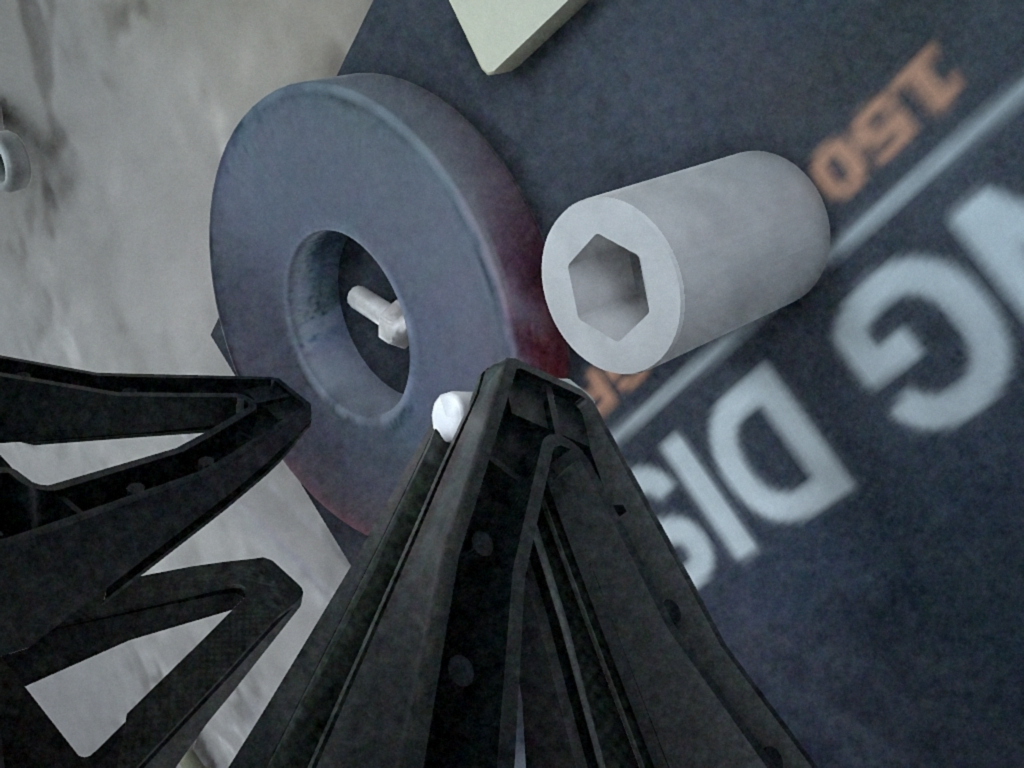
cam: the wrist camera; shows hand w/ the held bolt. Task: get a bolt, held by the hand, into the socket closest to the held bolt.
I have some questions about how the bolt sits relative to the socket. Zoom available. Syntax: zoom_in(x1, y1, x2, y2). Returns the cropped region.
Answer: zoom_in(380, 150, 900, 670)
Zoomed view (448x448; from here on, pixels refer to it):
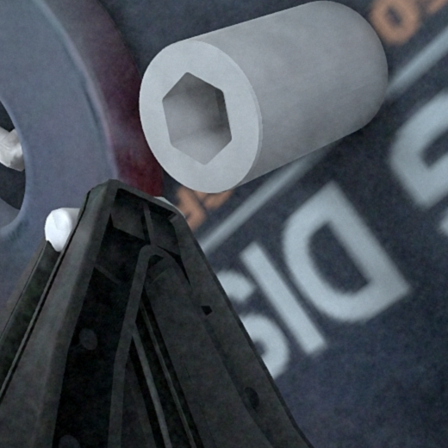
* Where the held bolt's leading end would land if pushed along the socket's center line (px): [211, 208]
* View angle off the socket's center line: 43°
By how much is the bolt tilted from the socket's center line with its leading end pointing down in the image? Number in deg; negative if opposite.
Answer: 18
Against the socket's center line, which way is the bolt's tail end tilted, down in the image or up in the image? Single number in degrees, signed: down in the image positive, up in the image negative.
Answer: -18
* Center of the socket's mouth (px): [196, 119]
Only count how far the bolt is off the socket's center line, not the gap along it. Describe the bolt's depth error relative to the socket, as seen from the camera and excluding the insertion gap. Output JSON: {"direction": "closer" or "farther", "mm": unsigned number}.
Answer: {"direction": "farther", "mm": 4.4}
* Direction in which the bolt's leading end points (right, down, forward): [0.73, 0.01, 0.68]
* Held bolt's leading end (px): [167, 230]
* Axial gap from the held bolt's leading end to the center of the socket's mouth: 10.7 mm
